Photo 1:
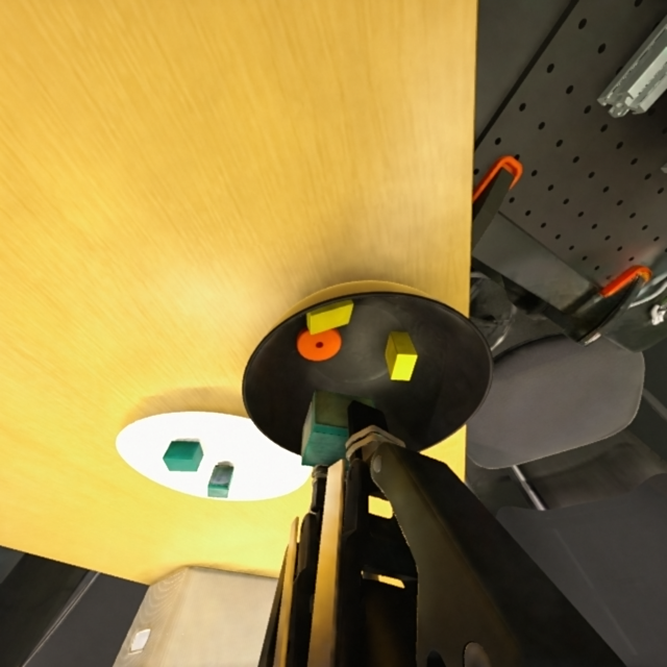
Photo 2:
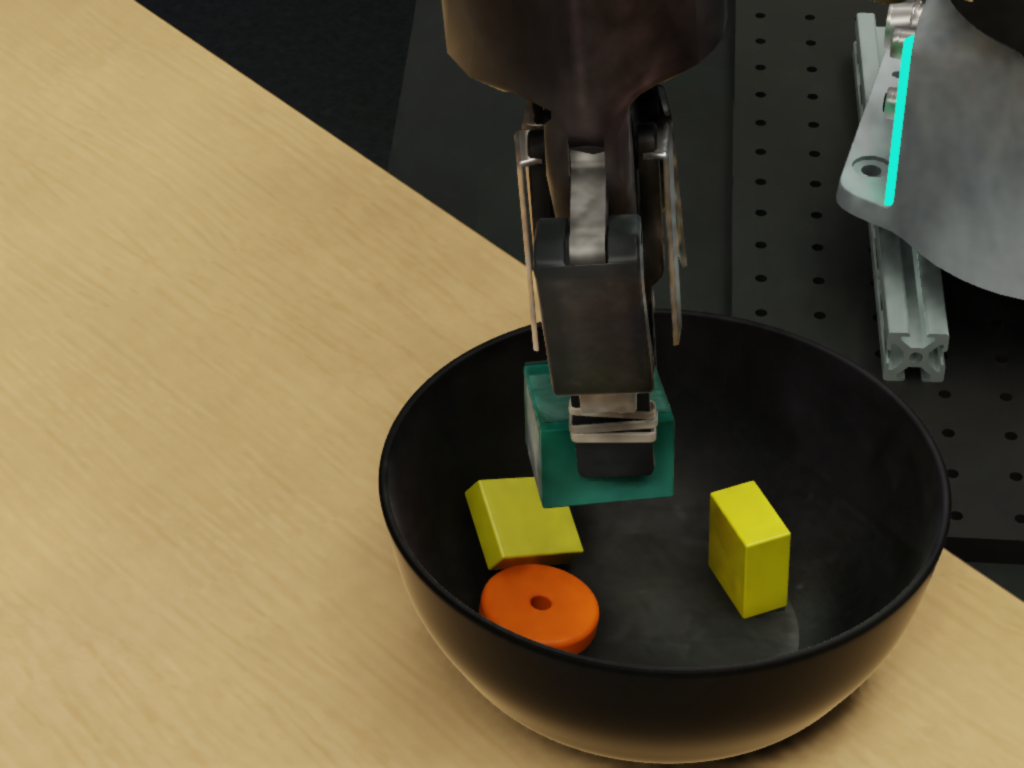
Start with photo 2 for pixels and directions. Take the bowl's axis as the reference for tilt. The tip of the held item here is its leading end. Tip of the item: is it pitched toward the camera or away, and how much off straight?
Toward, 6°

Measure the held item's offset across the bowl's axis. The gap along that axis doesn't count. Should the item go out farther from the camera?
Yes

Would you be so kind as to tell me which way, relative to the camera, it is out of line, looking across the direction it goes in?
Toward the camera

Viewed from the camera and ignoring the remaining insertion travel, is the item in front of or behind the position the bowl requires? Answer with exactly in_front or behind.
in_front

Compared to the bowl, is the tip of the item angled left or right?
Right.

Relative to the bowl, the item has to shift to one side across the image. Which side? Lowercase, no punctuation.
right

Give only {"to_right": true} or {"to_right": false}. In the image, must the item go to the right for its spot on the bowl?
{"to_right": true}
